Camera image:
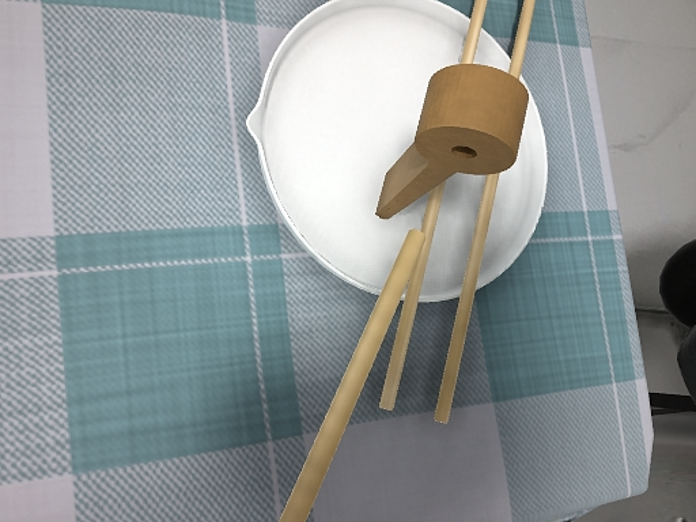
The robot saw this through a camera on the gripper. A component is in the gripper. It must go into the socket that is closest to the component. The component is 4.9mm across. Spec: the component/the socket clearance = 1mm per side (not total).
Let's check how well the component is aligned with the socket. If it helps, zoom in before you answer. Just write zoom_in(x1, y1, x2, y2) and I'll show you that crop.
zoom_in(290, 20, 590, 320)
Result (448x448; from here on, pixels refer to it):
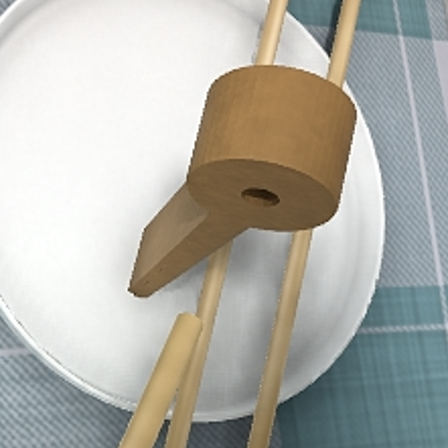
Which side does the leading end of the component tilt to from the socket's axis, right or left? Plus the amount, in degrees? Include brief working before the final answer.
Leading end at x=190, y=319
20 mm back along its center line: x=148, y=417
If it were straight, that would be at x=163, y=431
The difference has a component of 17.2 px left
At about 6.11 px/mm, that's 17.2 / 6.11 = 2.8 mm
Its tail end leans asin(2.8 / 20) = 8° that way, so its leading end points right
Answer: right, 8°
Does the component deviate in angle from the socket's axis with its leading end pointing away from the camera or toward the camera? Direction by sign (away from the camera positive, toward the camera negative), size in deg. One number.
14
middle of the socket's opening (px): x=260, y=197
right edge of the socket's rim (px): x=279, y=201
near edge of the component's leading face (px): x=193, y=312
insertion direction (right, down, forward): [0.25, -0.94, 0.24]
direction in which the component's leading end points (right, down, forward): [0.39, -0.80, 0.45]
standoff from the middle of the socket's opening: 26.2 mm
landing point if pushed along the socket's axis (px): x=224, y=183
